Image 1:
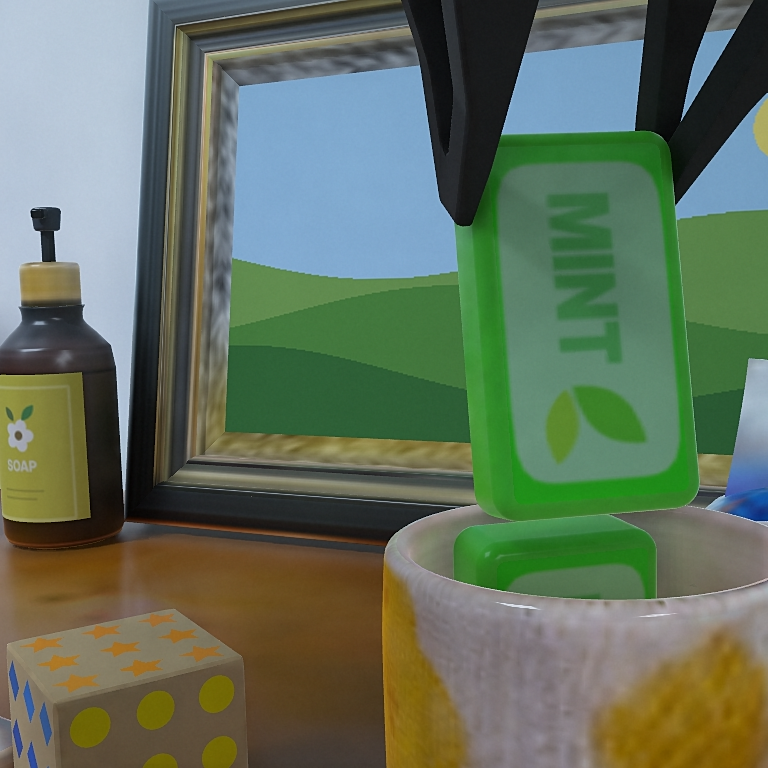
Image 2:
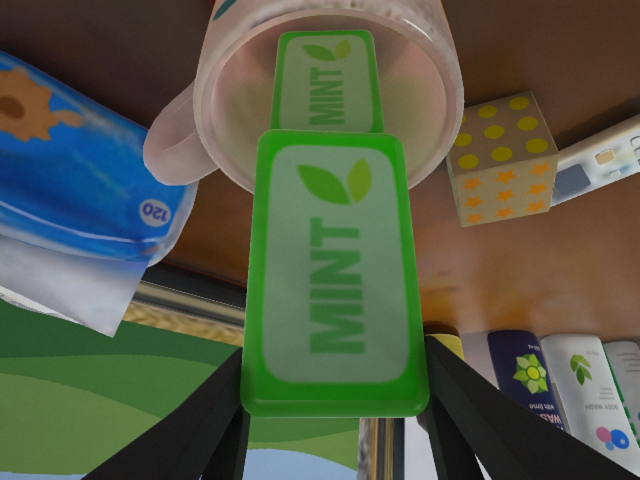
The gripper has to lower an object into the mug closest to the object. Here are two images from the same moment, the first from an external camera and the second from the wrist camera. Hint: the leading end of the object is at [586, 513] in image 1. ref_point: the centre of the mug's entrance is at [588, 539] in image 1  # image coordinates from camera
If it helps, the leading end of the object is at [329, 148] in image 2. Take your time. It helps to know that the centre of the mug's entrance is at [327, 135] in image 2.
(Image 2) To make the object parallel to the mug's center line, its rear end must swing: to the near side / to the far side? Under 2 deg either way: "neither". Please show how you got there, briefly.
Leading end at [329, 148]
50 mm back along its center line: [331, 286]
If it were straight, that would be at [330, 275]
The difference has a component of 13.5 px to the far side
At about 1.6 px/mm, that's 13.5 / 1.6 = 8.4 mm
Its rear end leans asin(8.4 / 50) = 10° that way, so its leading end points to the near side
Answer: near side
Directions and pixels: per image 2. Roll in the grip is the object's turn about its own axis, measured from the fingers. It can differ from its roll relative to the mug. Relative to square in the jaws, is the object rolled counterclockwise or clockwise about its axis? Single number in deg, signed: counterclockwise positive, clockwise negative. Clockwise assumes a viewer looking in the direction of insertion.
-6
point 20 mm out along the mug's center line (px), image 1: [588, 453]
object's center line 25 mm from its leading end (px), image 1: [577, 403]
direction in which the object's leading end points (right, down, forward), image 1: [0.07, 1.00, -0.06]
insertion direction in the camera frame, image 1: [0.03, 0.99, 0.10]
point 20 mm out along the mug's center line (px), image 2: [328, 177]
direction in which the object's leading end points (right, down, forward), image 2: [0.00, -0.92, 0.40]
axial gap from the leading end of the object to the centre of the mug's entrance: 6.3 mm
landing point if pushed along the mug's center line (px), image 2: [328, 135]
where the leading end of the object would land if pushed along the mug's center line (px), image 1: [586, 539]
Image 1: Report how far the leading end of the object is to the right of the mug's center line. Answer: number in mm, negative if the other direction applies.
-0.4
